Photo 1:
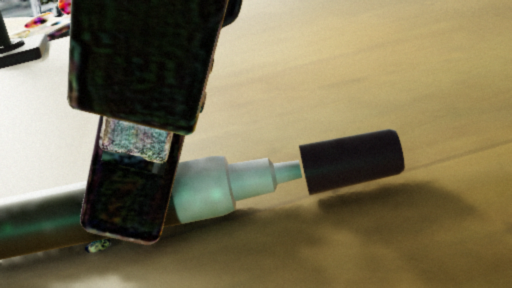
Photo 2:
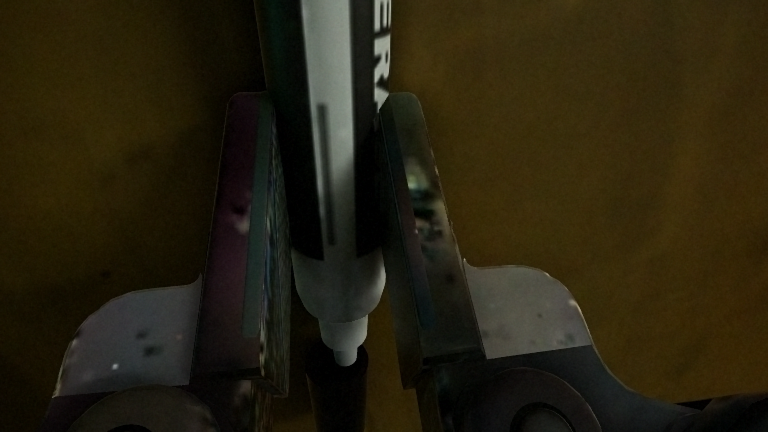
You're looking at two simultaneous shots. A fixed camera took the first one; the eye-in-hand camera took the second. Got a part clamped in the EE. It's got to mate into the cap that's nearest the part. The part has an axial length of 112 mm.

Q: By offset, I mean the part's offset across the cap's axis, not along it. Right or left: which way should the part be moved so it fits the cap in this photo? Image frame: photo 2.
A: left
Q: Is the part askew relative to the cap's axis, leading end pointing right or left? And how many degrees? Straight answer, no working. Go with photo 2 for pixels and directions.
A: right, 0.5 deg
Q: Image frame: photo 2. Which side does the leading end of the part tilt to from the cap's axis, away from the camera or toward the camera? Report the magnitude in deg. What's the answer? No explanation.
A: away, 0.7 deg
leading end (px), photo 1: [300, 169]
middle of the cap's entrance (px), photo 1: [304, 170]
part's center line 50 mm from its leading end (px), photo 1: [127, 203]
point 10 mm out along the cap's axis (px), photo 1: [269, 177]
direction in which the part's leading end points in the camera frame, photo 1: [0.98, -0.20, -0.03]
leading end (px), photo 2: [345, 356]
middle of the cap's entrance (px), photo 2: [336, 360]
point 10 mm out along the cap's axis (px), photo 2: [335, 331]
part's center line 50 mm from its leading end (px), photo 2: [333, 155]
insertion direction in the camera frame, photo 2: [-0.02, 0.84, 0.55]
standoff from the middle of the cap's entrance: 0.9 mm
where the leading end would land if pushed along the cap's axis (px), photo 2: [345, 359]
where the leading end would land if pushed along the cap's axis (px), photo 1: [303, 168]
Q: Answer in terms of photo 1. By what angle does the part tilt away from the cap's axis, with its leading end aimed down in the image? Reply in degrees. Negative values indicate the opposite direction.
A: 0.5
